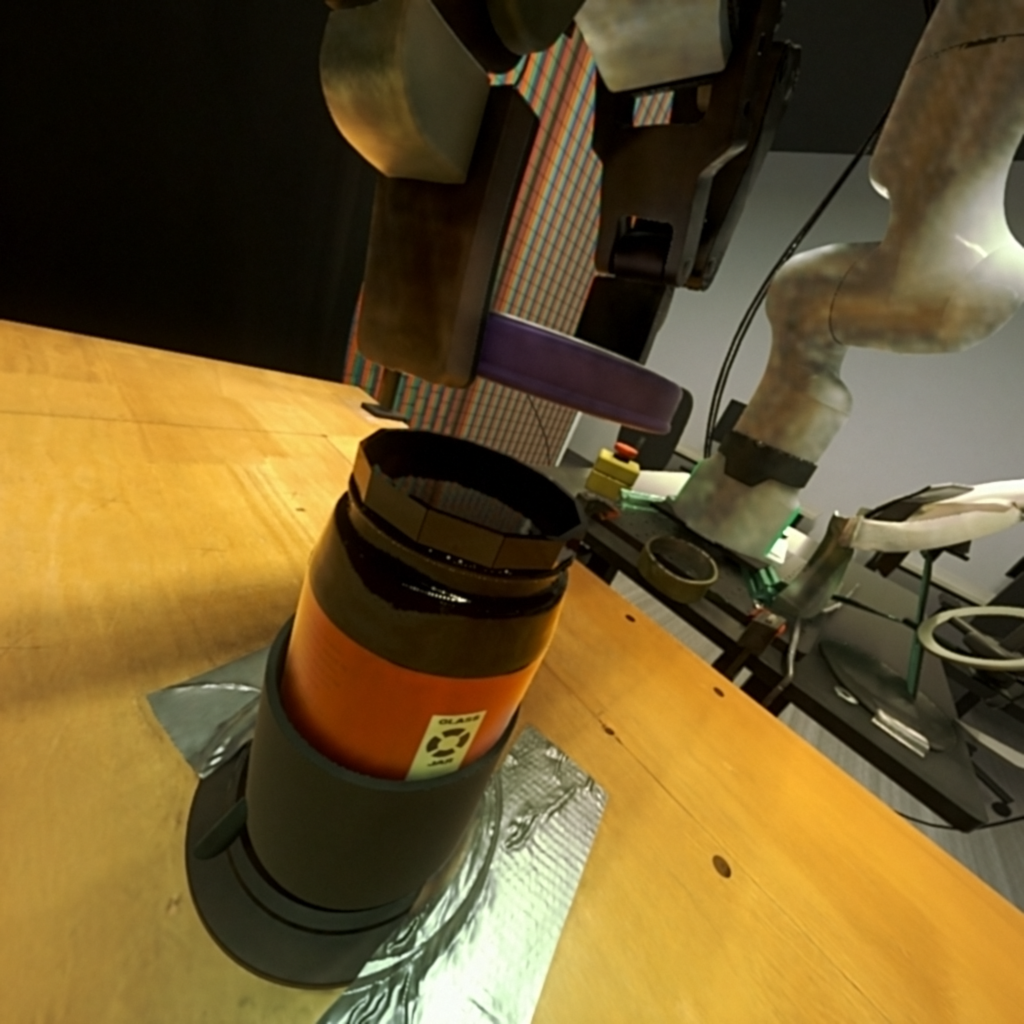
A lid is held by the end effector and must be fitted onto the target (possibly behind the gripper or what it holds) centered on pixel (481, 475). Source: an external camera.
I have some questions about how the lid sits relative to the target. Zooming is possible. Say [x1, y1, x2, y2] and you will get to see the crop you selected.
[250, 160, 700, 610]
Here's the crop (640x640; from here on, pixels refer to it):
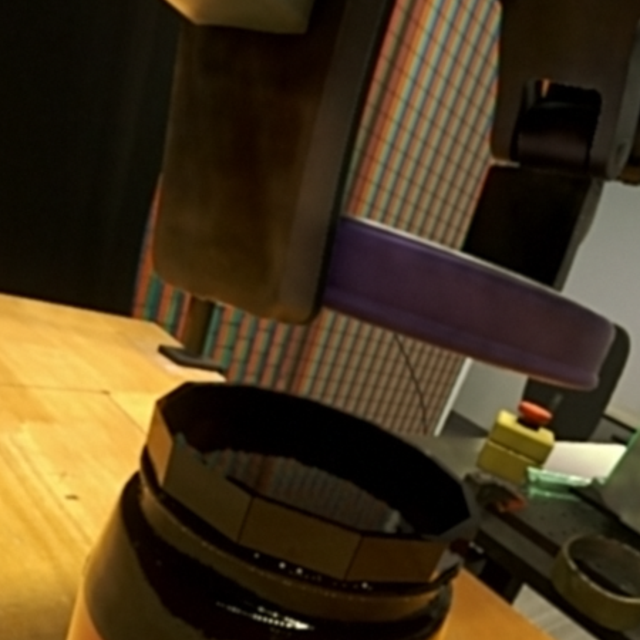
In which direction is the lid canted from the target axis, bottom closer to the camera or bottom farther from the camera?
Closer
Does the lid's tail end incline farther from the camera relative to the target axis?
Yes
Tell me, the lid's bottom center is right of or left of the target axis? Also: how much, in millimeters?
Right, 2.5 mm
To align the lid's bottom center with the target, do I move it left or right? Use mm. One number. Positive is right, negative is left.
-2.5
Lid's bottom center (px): (394, 317)
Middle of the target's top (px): (328, 448)
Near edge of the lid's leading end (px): (392, 333)
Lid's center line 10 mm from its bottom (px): (415, 254)
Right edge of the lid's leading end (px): (584, 382)
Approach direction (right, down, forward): [-0.36, 0.85, 0.38]
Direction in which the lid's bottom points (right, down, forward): [-0.31, 0.89, 0.34]
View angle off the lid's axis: 87 degrees
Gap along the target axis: 25.5 mm
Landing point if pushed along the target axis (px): (341, 454)
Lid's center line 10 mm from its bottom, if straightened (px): (418, 256)
